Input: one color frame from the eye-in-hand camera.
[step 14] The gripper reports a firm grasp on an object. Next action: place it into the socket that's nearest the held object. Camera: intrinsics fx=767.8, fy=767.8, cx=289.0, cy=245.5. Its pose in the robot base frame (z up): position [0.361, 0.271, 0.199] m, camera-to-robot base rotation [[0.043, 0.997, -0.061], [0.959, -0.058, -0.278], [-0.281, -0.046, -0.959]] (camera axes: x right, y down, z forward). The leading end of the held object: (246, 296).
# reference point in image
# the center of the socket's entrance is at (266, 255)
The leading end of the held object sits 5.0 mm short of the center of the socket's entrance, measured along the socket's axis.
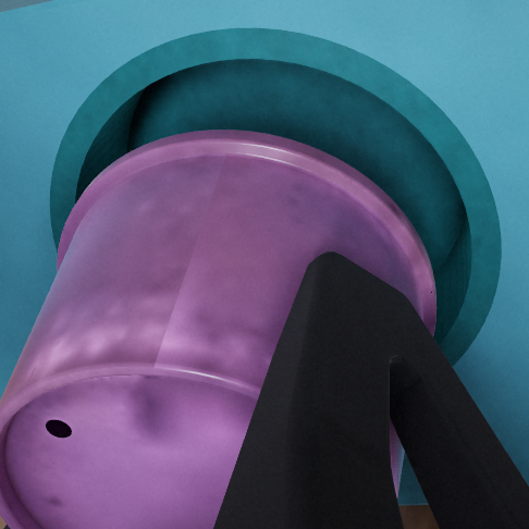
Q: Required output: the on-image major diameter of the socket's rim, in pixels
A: 404 px
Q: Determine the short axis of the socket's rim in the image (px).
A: 337 px
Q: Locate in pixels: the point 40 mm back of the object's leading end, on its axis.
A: (184, 509)
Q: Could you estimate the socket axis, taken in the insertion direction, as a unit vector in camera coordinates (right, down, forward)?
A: [0.18, -0.52, 0.84]
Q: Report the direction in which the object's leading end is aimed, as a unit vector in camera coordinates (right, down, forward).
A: [0.14, -0.58, 0.80]
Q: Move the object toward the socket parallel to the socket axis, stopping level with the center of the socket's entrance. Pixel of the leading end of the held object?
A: (252, 279)
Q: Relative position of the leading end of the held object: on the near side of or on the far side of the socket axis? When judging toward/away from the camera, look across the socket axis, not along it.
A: Far side
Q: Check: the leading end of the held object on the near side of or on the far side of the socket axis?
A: Far side
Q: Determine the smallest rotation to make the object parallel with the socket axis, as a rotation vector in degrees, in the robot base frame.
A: [1, -5, -1]
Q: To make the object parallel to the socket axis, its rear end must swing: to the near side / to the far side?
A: Near side
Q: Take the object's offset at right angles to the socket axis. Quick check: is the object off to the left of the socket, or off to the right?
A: It's off to the left.
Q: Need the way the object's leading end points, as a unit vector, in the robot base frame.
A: [-0.62, -0.06, -0.78]
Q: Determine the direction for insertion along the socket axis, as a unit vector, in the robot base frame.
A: [-0.56, -0.03, -0.83]
